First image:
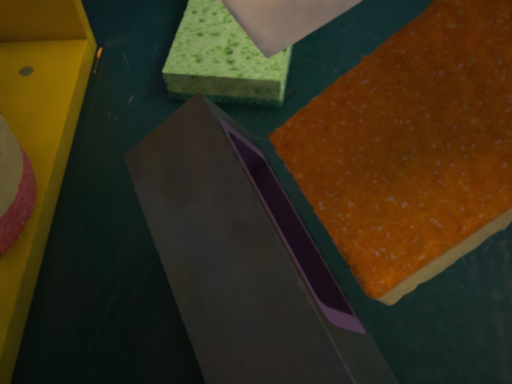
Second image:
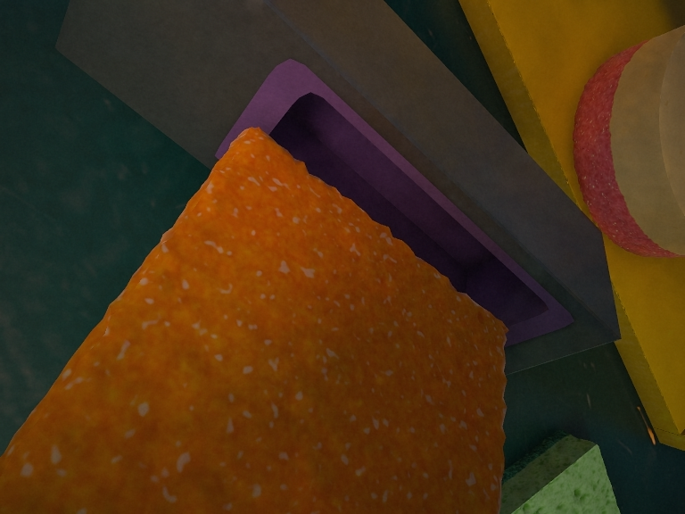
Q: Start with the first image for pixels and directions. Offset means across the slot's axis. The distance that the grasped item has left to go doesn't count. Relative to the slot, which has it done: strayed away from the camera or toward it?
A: toward
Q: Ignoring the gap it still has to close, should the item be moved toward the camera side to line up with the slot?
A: No
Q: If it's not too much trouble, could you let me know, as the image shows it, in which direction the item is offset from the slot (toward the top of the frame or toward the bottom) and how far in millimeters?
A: Toward the bottom of the frame, 7.1 mm
